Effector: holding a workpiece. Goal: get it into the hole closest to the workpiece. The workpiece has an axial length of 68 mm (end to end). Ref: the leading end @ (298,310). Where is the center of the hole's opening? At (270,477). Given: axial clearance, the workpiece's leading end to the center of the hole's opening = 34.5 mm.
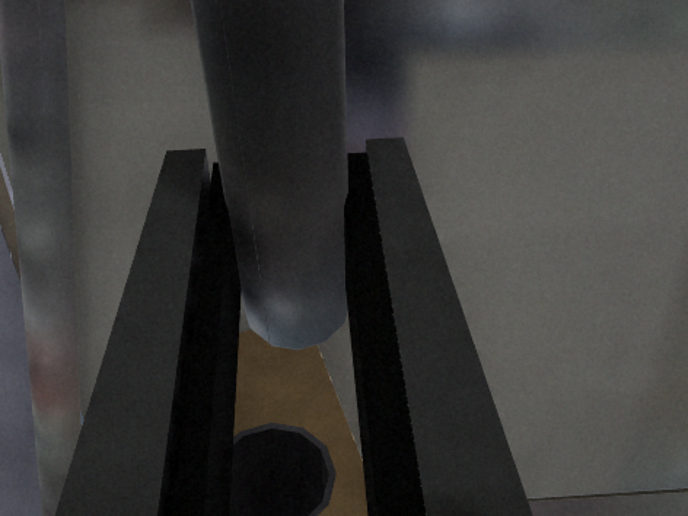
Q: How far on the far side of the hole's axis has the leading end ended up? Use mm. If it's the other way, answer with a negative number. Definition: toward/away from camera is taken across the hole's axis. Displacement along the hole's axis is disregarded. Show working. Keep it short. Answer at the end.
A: Leading end at (298,310), hole at (270,477)
Gap along the axis ≈ 34.5 mm
Pushed straight in, it lands at (311,489)
Its miss has a component of 17.2 px nearer to the camera
Scale that way ≈ 6.44 px/mm
Offset = 17.2 / 6.44 = 2.7 mm
So: -2.7
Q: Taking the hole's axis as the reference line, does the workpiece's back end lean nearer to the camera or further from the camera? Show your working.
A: If it were straight, the workpiece would be seen about 45° from end-on
It's seen about 37° from end-on
Its back end leans 45 - 37 = 8° nearer to the camera, so its leading end points further from the camera
So: nearer
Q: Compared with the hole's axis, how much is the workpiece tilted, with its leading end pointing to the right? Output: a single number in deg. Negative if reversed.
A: 1
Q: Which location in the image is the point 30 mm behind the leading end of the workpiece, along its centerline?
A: (277,101)
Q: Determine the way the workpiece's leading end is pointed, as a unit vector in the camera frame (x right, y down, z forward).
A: [0.01, 0.73, 0.68]
